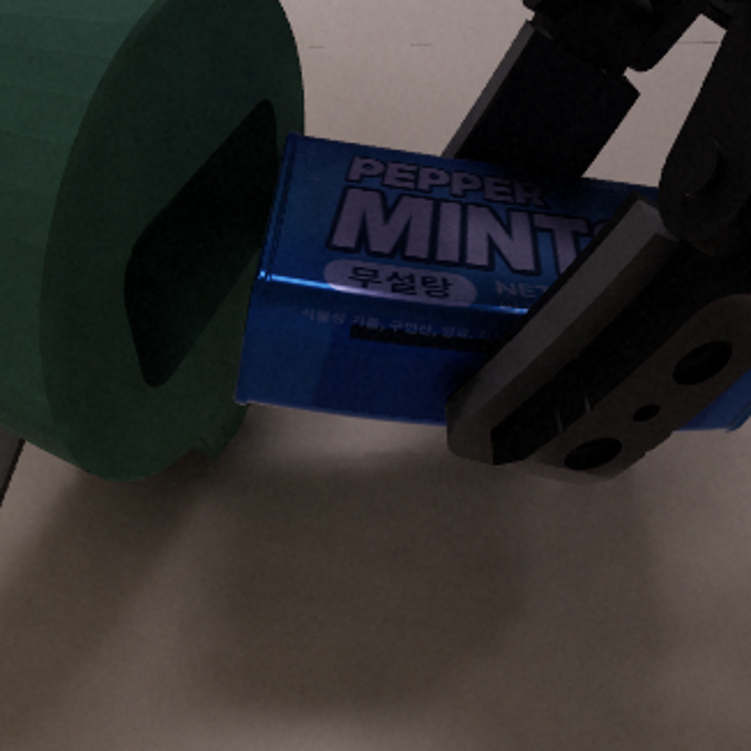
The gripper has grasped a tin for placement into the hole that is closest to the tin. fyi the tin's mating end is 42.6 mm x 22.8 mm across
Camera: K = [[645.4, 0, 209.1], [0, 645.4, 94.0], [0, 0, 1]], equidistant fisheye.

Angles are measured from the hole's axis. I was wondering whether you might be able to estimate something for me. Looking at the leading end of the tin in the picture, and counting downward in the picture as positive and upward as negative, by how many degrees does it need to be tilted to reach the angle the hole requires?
-3°
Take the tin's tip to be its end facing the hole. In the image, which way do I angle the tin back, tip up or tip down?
Tip up
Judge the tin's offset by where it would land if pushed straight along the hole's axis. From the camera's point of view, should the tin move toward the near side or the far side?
Toward the near side.
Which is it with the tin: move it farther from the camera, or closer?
Move it closer to the camera, 2 mm.
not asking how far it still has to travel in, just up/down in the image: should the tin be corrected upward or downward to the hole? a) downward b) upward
b
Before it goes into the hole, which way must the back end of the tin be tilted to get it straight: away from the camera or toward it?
The back end must be tilted 16° toward the camera.
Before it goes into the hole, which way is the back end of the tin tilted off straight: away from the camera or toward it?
The back end is tilted 16° away from the camera.
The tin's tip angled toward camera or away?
toward
